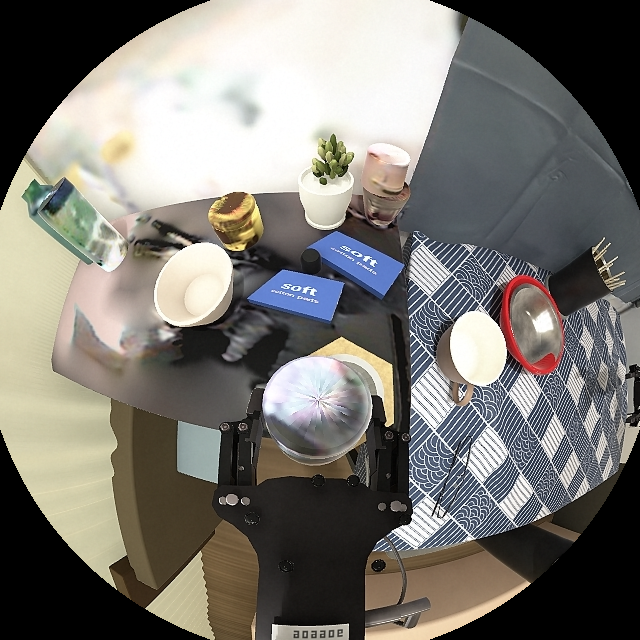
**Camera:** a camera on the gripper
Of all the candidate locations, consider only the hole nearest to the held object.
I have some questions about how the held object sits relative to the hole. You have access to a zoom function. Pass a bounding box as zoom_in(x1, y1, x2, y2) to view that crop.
zoom_in(230, 300, 420, 490)
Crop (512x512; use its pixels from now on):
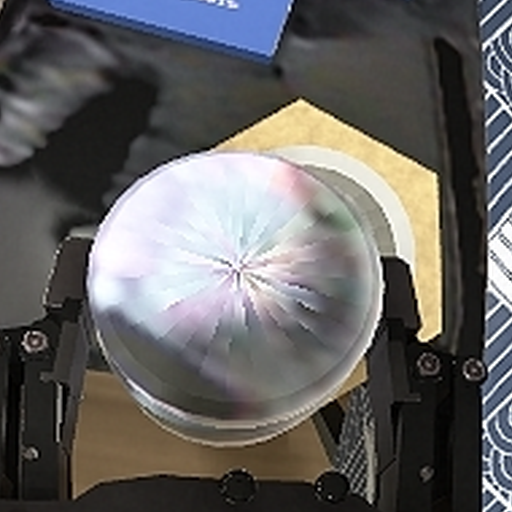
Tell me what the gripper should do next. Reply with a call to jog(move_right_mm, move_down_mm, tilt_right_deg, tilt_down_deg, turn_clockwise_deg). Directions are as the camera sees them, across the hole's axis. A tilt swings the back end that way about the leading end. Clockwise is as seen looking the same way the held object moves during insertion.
jog(23.7, -20.9, -4, 24, 0)
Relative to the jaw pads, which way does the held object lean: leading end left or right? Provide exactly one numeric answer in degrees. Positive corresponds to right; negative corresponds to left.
0
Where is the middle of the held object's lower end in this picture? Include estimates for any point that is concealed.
[226, 337]
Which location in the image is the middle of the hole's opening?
[302, 258]
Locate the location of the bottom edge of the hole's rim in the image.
[303, 352]
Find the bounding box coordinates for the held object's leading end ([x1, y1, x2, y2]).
[114, 237, 338, 446]
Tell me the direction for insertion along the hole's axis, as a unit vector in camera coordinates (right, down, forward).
[0.00, 0.31, 0.95]
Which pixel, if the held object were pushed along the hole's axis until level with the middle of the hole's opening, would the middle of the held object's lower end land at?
[230, 322]
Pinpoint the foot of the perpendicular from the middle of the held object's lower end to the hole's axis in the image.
[315, 259]
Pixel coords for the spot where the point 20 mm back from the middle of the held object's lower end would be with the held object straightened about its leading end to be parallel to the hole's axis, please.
[224, 348]
